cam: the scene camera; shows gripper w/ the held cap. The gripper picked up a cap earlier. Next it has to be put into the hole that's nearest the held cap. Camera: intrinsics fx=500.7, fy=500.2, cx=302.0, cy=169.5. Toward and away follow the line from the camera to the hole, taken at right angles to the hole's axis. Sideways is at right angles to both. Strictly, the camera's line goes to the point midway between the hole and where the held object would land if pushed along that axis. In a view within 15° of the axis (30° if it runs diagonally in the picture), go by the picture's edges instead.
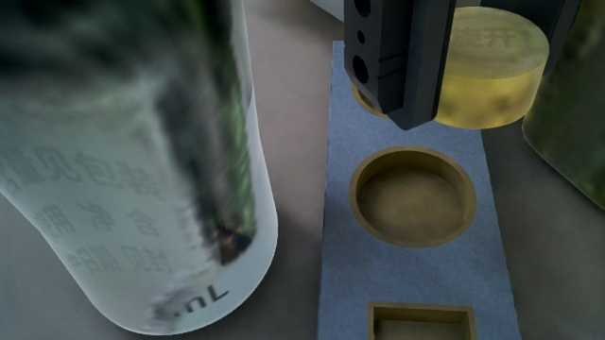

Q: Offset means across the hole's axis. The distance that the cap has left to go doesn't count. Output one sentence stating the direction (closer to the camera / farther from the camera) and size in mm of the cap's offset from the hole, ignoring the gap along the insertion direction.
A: The cap is 8.7 mm farther from the camera.
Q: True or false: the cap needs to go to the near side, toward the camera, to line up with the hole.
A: True
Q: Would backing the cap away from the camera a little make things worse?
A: Yes
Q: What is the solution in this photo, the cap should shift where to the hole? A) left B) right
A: A
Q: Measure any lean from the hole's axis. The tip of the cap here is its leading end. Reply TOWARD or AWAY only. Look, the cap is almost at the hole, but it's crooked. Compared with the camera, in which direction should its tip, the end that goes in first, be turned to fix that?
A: AWAY
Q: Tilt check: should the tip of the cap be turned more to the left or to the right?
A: left
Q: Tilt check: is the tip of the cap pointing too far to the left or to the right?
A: right
